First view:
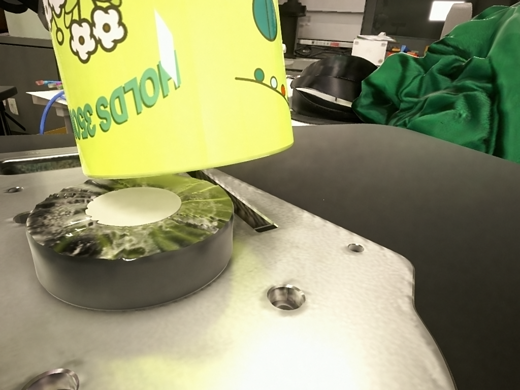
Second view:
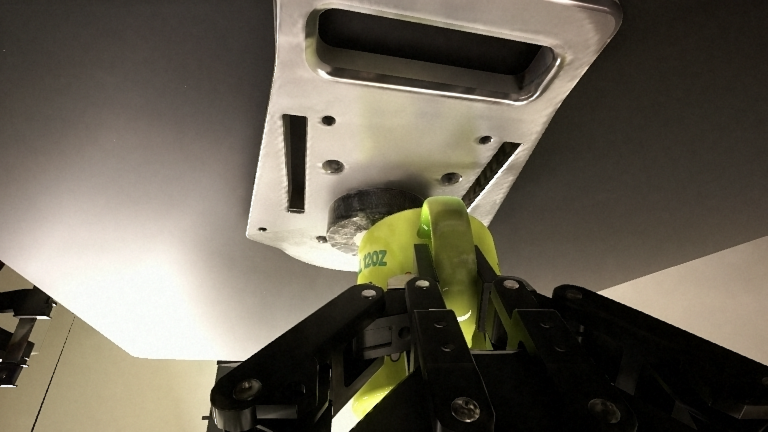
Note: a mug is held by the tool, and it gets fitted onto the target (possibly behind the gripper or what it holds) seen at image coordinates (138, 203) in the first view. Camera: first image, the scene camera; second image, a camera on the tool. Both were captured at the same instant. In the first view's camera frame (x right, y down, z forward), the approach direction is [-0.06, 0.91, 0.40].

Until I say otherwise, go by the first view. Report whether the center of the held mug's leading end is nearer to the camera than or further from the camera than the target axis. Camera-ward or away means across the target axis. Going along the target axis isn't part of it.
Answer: Further

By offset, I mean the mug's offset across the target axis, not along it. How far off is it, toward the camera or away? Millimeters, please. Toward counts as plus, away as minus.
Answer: -20.0 mm

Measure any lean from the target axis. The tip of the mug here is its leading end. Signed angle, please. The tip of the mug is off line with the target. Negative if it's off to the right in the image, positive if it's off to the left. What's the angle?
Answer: -8°

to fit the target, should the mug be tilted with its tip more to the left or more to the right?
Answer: left

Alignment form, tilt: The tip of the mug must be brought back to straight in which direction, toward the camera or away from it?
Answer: The tip must be brought back 12° away from the camera.

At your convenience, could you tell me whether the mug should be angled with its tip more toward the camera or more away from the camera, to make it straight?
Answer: Away
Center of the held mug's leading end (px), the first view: (193, 156)
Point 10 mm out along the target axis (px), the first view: (136, 178)
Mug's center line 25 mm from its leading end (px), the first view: (183, 96)
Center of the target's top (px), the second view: (379, 240)
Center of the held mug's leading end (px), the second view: (425, 252)
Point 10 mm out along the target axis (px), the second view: (380, 254)
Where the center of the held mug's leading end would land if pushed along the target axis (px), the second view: (423, 236)
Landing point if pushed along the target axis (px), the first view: (194, 181)

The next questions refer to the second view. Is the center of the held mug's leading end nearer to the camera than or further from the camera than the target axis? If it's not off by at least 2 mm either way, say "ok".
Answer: Nearer
